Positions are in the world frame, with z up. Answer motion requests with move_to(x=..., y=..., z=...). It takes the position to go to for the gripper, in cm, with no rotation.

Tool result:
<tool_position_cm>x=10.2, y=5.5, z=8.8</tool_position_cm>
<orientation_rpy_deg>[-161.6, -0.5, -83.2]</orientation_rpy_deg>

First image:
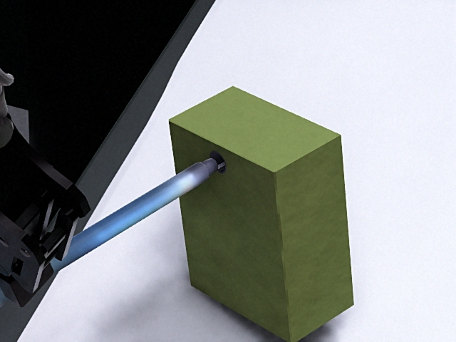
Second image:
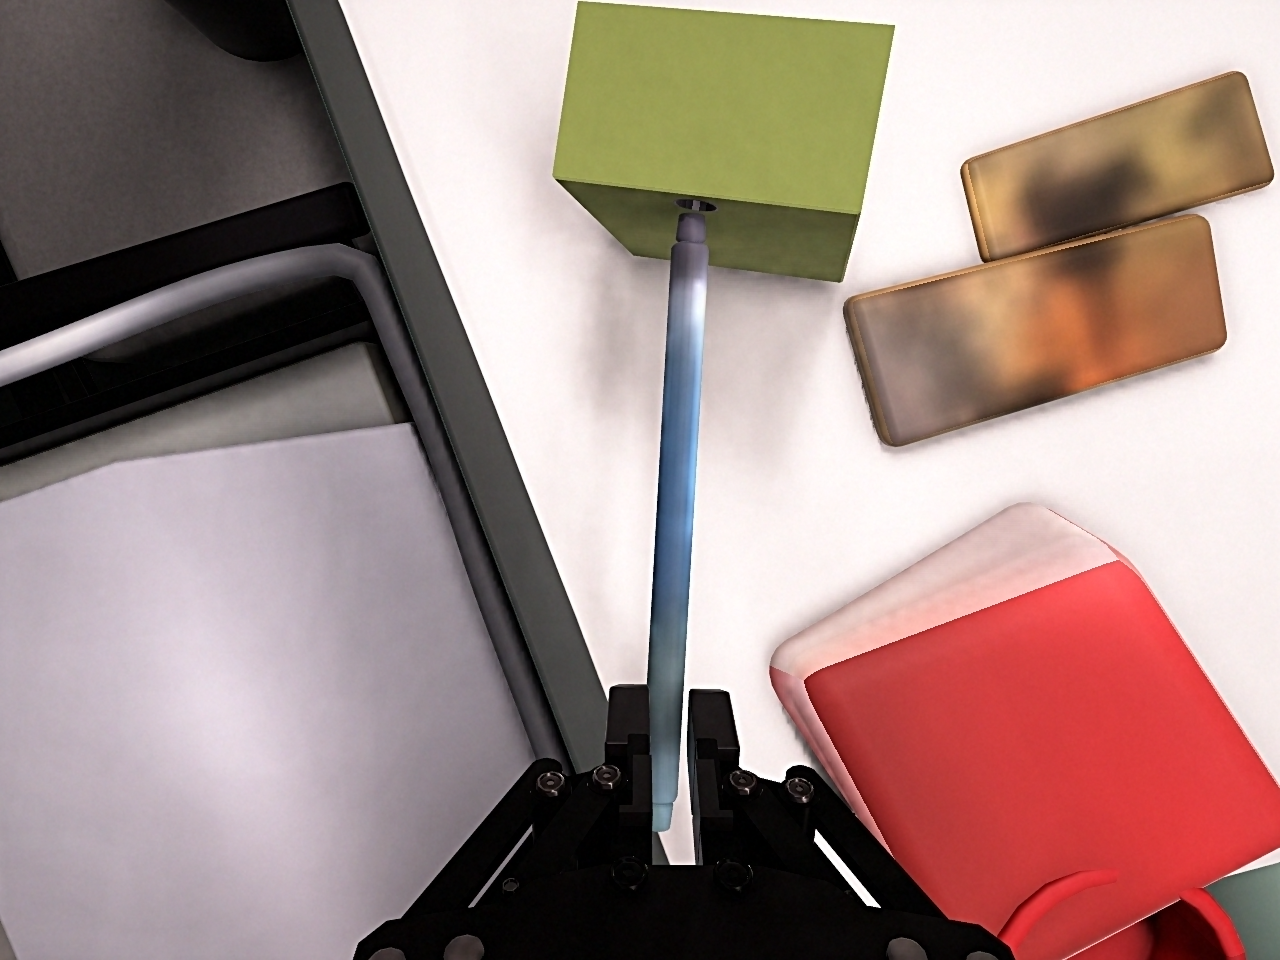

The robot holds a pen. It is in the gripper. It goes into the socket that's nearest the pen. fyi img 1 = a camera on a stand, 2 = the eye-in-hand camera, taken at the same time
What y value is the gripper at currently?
5.5 cm

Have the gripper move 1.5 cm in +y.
move_to(x=10.2, y=7.0, z=8.8)
